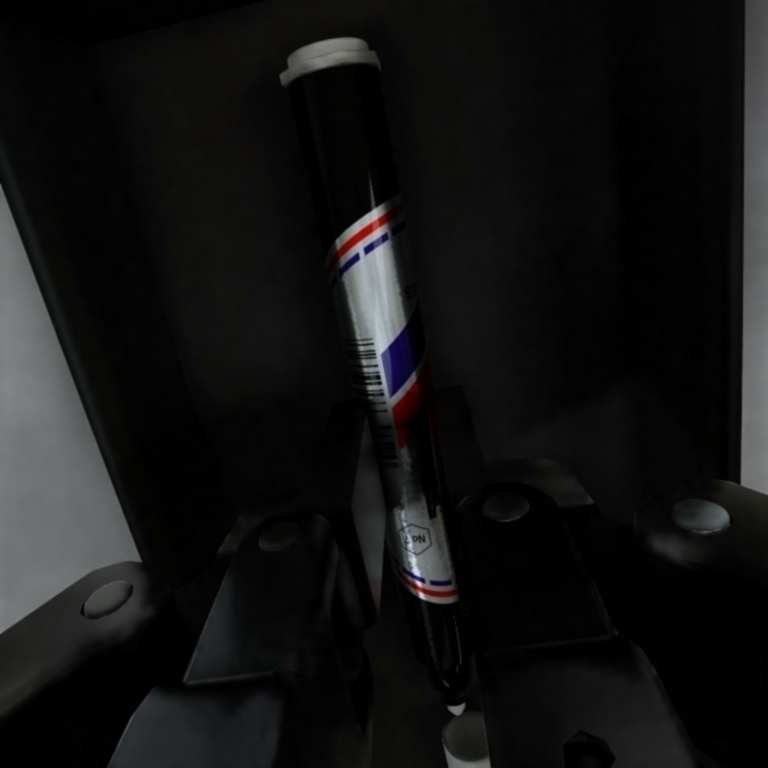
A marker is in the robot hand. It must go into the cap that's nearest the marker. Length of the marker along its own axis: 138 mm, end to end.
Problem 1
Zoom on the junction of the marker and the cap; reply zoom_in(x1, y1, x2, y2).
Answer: zoom_in(330, 558, 540, 768)
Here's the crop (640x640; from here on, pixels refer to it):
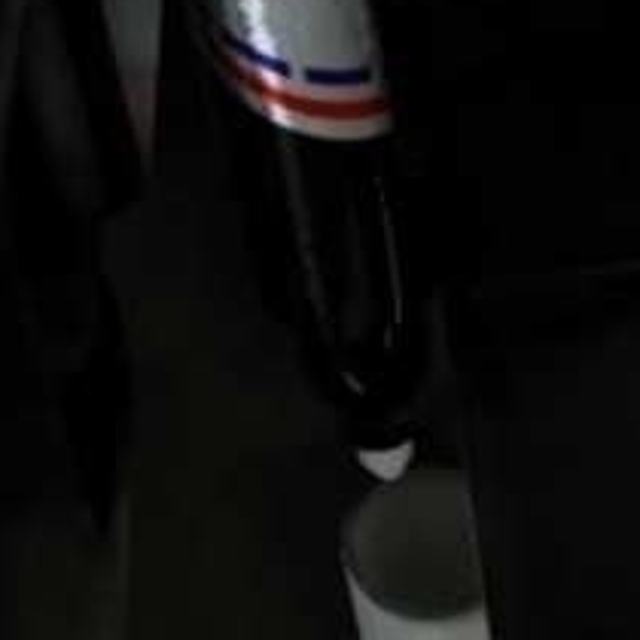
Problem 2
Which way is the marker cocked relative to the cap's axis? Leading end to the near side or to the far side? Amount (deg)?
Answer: 0°
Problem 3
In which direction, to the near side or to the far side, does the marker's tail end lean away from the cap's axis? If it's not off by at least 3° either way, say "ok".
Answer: ok
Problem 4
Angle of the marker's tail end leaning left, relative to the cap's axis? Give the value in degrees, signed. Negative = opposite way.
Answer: 0
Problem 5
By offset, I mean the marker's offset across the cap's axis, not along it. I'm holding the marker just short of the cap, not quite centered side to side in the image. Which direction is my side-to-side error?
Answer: Leftward.
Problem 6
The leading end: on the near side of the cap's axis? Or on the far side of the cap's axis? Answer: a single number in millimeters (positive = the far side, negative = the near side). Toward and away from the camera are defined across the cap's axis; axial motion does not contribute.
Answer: 0
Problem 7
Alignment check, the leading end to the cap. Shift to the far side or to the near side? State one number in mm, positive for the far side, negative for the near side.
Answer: 0
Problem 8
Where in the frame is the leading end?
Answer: (390, 472)
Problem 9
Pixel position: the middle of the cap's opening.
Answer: (427, 534)
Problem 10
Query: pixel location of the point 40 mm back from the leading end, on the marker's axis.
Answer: (304, 42)
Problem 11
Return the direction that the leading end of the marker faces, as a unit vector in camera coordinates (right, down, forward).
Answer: [0.19, 0.93, 0.31]
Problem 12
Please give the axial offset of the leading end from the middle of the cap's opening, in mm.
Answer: 7 mm
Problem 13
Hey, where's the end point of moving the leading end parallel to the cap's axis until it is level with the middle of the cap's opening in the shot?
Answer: (403, 541)
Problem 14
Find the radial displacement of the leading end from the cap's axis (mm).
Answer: 2 mm
